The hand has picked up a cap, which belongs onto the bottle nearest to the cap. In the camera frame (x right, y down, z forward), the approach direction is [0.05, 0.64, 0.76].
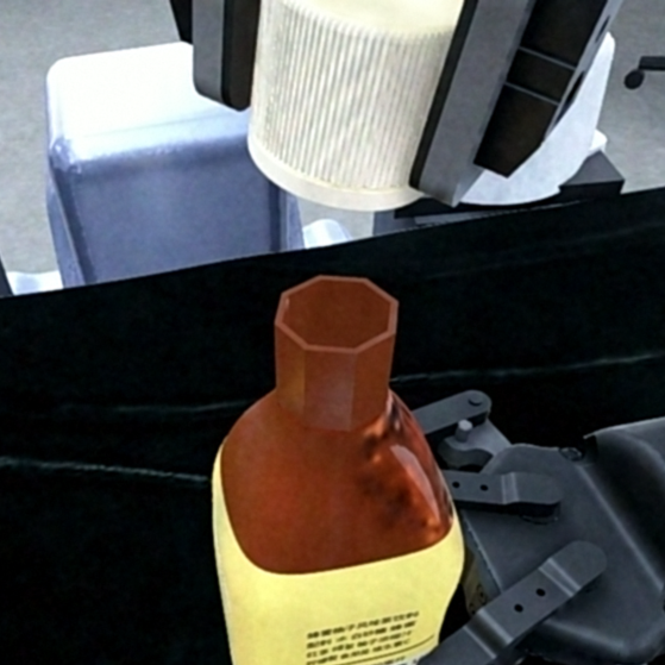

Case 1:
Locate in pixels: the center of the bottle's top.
[336, 311]
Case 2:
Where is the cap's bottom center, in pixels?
[342, 154]
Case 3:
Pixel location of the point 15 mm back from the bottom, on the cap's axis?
[363, 56]
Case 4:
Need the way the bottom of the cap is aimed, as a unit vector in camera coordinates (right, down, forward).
[-0.09, 0.57, 0.82]
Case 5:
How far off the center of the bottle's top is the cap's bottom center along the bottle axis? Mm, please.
31.1 mm
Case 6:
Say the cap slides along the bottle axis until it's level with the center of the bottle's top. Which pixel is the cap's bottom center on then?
[335, 312]
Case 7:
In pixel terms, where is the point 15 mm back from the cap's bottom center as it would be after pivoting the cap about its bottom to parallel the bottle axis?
[347, 51]
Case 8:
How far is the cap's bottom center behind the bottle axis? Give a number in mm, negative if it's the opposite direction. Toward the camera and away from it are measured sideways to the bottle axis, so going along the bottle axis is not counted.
-0.2
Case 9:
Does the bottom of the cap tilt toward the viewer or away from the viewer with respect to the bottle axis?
away
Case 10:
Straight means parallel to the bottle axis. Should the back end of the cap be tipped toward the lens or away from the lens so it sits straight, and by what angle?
Away from the lens, 4°
